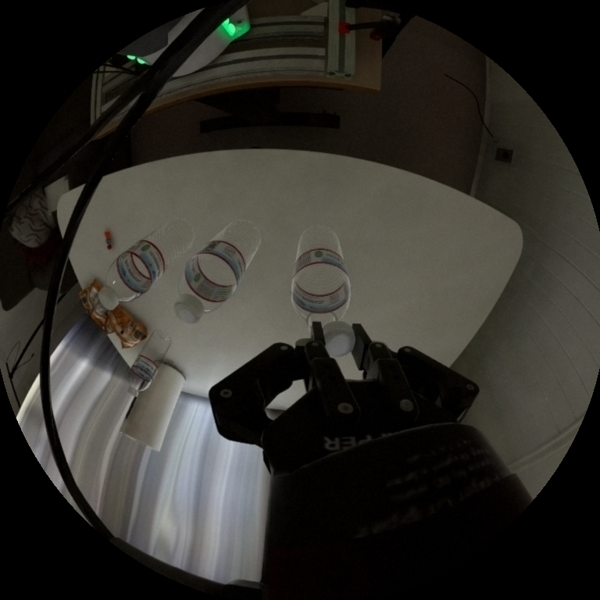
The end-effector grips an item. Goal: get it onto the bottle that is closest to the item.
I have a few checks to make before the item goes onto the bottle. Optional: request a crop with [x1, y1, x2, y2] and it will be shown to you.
[290, 260, 390, 360]
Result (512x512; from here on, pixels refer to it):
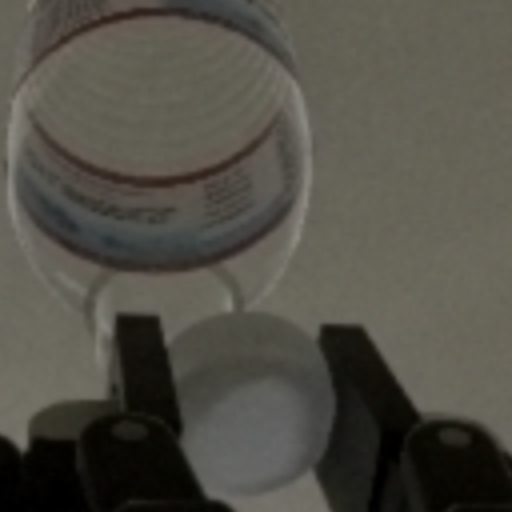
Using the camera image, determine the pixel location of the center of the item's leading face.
(237, 387)
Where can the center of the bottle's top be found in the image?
(165, 354)
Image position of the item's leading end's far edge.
(241, 457)
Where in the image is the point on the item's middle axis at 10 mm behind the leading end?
(245, 426)
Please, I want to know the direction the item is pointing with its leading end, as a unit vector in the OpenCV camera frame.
[0.03, -0.43, 0.90]
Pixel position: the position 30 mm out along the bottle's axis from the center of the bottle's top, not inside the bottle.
(170, 500)
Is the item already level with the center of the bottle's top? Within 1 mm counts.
No
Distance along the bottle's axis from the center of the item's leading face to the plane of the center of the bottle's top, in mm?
10.8 mm
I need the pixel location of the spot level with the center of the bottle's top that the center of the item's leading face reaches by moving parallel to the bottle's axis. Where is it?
(232, 338)
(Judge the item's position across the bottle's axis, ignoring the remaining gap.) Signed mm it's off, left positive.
-11.1 mm
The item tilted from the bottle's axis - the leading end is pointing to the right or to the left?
Left
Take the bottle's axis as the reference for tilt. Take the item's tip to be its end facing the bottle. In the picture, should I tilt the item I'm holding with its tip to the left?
No
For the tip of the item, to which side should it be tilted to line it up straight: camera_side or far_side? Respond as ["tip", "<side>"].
["tip", "camera_side"]
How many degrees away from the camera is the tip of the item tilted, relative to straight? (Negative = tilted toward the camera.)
12°
